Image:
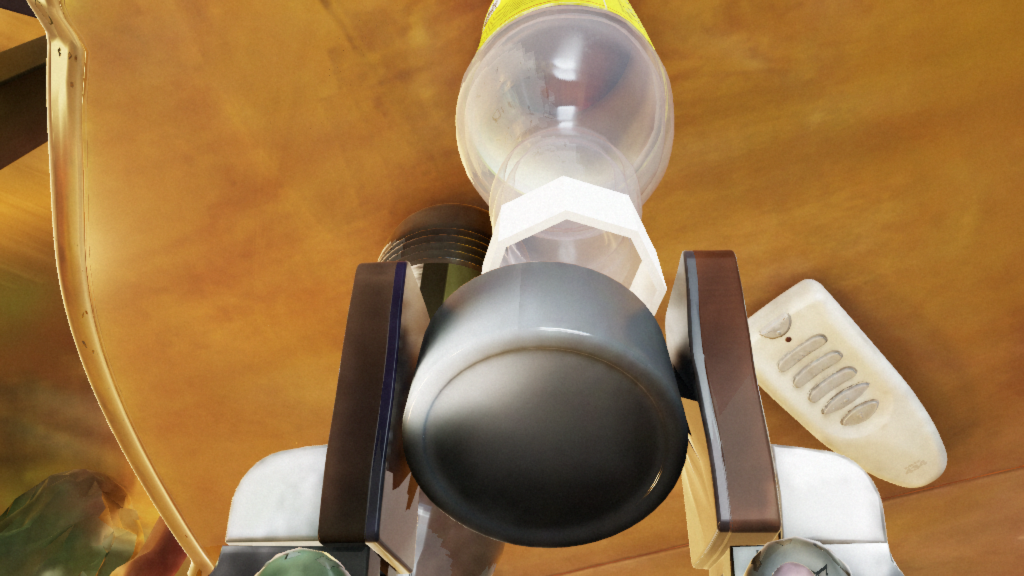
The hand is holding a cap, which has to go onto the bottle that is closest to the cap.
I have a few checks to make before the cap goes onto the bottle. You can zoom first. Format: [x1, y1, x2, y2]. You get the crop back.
[260, 126, 710, 576]
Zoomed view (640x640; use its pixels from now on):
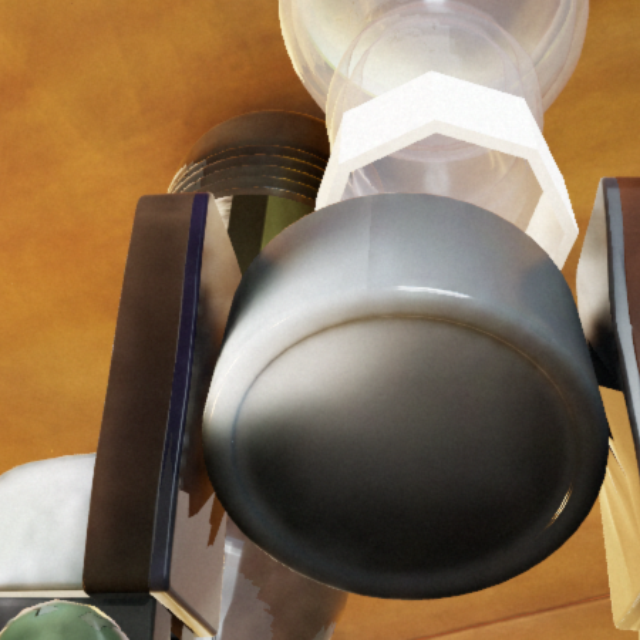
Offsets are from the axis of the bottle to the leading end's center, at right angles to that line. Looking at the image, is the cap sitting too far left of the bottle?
Yes
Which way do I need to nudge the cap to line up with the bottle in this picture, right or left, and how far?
Right, 4.6 mm
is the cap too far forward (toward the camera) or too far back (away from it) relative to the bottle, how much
too far back, 1.8 mm
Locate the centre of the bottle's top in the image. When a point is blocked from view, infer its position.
[442, 241]
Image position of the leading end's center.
[402, 343]
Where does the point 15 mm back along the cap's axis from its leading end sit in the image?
[403, 444]
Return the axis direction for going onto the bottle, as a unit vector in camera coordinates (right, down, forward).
[0.03, -0.50, 0.87]
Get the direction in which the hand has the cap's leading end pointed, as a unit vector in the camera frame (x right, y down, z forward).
[0.03, -0.50, 0.87]
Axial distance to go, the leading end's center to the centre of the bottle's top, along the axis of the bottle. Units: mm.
16.6 mm
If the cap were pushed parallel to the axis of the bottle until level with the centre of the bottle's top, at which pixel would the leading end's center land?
[401, 256]
